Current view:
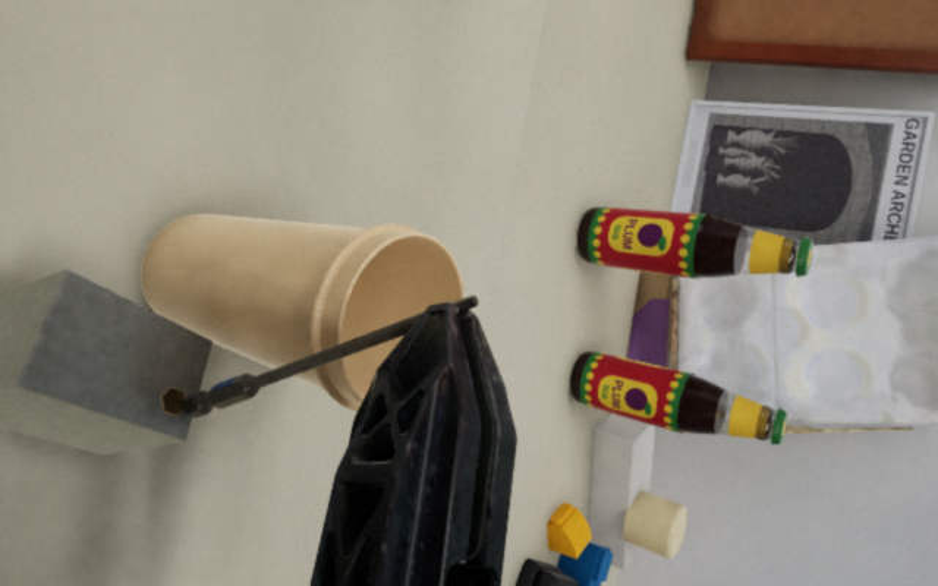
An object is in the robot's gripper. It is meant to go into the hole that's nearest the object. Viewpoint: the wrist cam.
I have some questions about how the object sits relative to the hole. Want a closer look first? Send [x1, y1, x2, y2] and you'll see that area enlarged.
[110, 320, 270, 480]
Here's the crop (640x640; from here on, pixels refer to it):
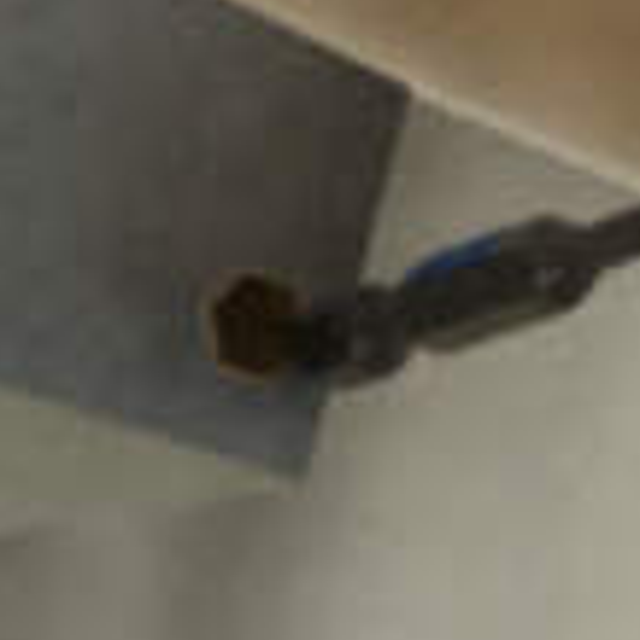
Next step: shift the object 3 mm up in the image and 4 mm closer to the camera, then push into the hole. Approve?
No. Swing the object's tail end 6 deg down in the image, pivoting on its leading end. Then make that move, and guide it straight in.
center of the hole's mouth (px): (258, 325)
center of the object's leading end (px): (325, 348)
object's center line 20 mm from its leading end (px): (507, 280)
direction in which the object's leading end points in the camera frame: [-0.84, 0.32, 0.43]
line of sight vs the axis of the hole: 38 deg
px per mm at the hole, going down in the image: 13.7
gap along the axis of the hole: 2 mm
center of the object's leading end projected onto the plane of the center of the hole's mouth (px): (311, 351)
